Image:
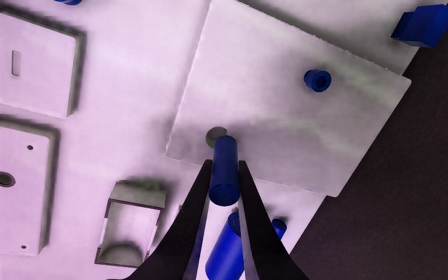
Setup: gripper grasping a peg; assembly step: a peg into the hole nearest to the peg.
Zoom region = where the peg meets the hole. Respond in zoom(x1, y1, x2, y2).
zoom(150, 110, 260, 220)
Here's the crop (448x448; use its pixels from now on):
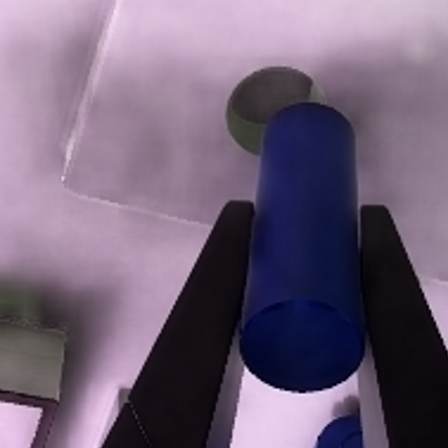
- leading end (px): [308, 141]
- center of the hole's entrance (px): [276, 113]
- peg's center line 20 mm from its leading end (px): [306, 212]
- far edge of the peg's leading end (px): [321, 179]
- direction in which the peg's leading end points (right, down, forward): [0.02, -0.52, 0.85]
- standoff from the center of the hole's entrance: 2.6 mm
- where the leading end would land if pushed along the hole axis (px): [306, 135]

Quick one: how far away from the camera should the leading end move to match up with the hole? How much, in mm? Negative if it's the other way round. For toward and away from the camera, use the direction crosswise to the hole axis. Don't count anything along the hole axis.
-5.7

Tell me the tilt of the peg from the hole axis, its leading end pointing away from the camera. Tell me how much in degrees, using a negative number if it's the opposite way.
-3

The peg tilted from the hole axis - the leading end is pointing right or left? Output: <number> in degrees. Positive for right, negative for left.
11

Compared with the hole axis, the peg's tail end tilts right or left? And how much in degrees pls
11° left
